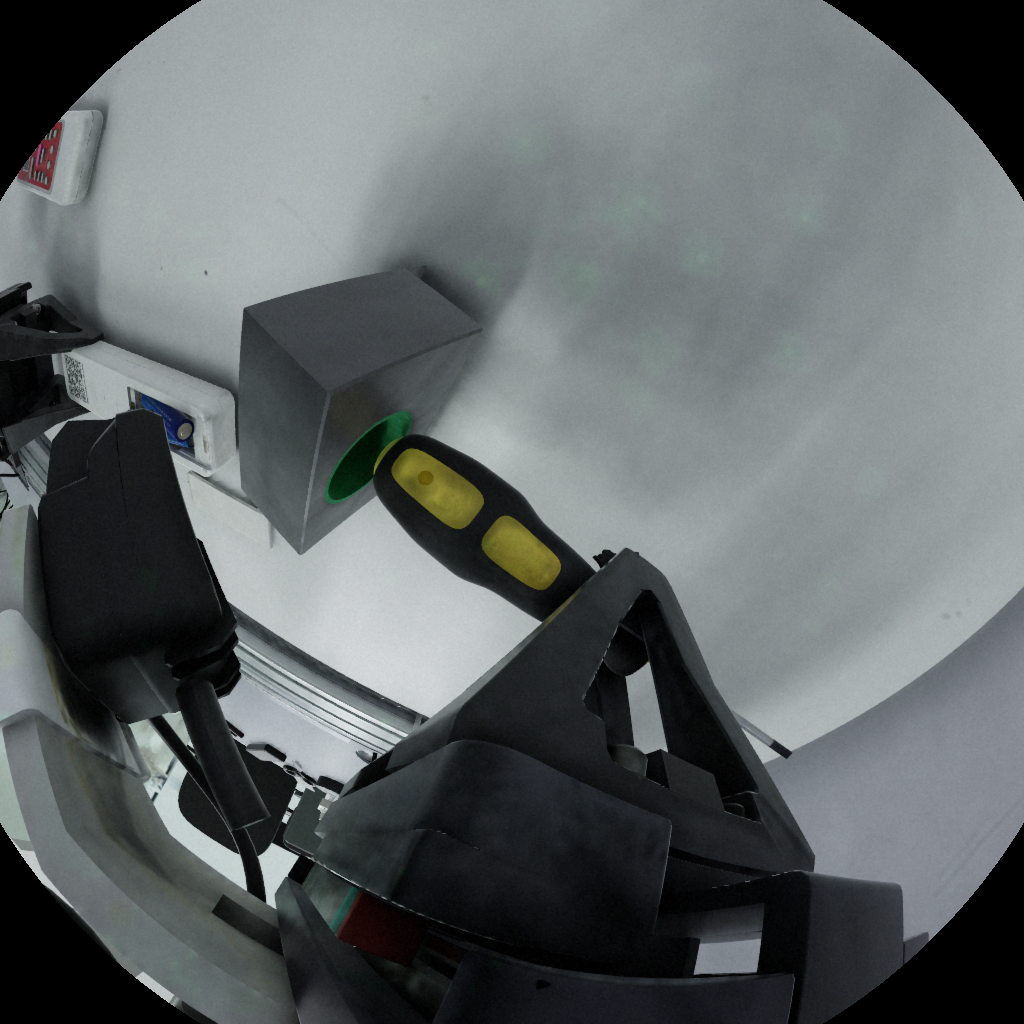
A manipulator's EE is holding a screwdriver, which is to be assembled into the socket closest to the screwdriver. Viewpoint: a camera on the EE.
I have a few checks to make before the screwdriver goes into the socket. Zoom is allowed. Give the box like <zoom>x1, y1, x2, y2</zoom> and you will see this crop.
<zoom>220, 350, 560, 690</zoom>
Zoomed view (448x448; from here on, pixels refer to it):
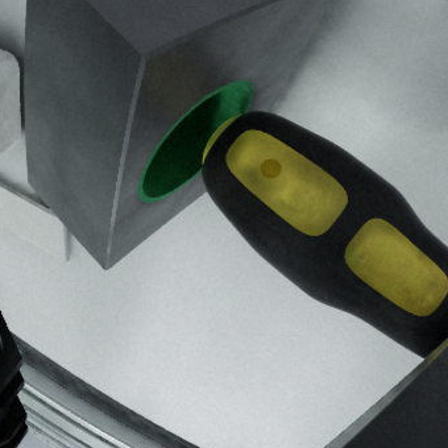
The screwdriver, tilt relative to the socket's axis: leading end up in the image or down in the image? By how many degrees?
5° down
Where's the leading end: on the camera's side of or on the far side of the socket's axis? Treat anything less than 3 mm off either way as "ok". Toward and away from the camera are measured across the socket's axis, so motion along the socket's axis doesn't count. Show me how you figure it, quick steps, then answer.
Leading end at (217, 135), socket at (197, 143)
Gap along the axis ≈ 0.2 mm
Pushed straight in, it lands at (216, 134)
Its miss has a component of 7.9 px away from the camera
Scale that way ≈ 1.63 px/mm
Offset = 7.9 / 1.63 = 4.8 mm
Final answer: Far side
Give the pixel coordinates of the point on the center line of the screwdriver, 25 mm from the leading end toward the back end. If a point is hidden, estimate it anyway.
(316, 214)
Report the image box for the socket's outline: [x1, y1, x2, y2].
[142, 85, 249, 197]
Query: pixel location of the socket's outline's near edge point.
(177, 125)
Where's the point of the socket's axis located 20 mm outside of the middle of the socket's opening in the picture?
(274, 216)
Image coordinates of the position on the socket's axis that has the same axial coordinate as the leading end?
(198, 143)
